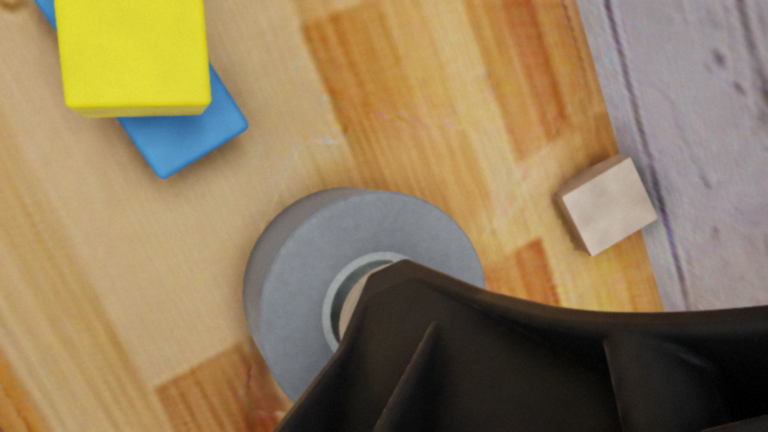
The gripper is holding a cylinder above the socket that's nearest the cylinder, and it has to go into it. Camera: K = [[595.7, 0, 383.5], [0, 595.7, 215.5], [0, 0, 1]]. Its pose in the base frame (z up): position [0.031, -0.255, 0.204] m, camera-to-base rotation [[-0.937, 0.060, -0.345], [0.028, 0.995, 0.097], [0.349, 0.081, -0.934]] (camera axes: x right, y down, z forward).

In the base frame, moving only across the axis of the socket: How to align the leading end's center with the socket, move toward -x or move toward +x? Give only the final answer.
-x

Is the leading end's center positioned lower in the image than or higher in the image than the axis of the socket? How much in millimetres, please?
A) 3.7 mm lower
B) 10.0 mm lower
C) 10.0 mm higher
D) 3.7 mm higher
D

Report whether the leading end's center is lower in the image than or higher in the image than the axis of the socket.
Higher

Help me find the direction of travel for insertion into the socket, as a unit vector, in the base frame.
[0.00, 0.00, -1.00]

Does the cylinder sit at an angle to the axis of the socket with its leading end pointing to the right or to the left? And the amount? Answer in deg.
Left, 8 degrees

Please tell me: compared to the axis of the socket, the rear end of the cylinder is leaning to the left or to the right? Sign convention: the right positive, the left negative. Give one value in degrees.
8

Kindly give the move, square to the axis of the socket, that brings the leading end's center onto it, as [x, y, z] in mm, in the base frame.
[-5.0, 3.9, 0.0]

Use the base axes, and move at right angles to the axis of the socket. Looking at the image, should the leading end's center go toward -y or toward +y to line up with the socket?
+y

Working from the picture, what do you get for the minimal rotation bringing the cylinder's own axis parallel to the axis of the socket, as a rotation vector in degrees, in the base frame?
[5, 8, 0]
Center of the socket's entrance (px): (381, 312)
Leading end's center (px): (390, 318)
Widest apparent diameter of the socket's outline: 107 px
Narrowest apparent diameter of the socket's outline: 96 px
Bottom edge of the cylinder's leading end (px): (388, 372)
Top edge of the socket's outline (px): (381, 259)
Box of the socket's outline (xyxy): [330, 260, 429, 364]
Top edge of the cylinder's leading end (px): (393, 262)
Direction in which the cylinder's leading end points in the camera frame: [-0.48, -0.15, 0.87]
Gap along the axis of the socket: 21.0 mm
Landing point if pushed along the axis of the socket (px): (365, 301)
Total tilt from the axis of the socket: 9 degrees
